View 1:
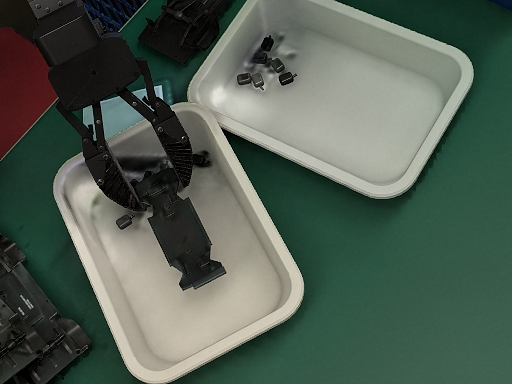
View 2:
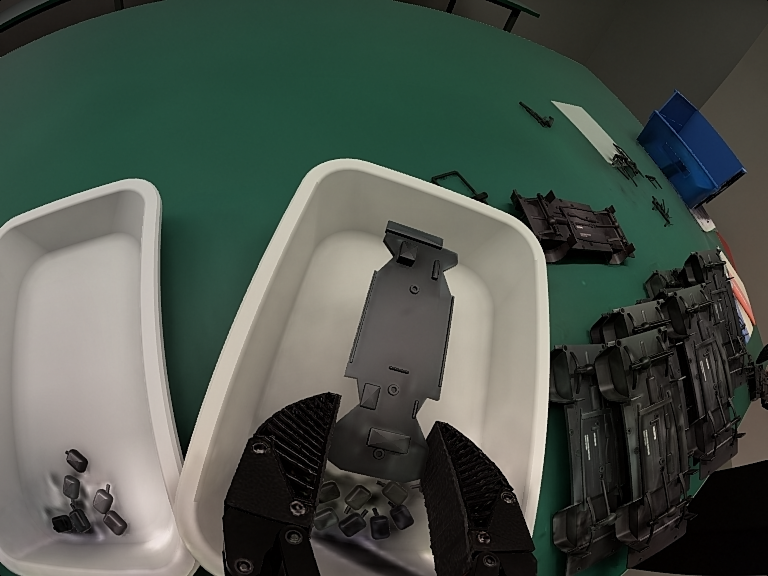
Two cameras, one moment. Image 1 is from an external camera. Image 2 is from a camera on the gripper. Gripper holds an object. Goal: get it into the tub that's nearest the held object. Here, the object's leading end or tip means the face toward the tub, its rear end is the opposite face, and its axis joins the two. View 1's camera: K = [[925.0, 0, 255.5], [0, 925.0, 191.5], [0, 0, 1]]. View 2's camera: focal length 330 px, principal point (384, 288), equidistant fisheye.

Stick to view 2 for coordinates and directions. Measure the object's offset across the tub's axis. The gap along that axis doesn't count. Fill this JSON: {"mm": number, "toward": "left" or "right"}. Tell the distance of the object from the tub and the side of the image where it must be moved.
{"mm": 7.1, "toward": "right"}
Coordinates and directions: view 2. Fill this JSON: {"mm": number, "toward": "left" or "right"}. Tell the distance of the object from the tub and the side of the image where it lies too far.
{"mm": 7.1, "toward": "left"}
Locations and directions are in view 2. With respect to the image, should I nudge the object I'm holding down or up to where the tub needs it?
down
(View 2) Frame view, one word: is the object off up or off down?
up
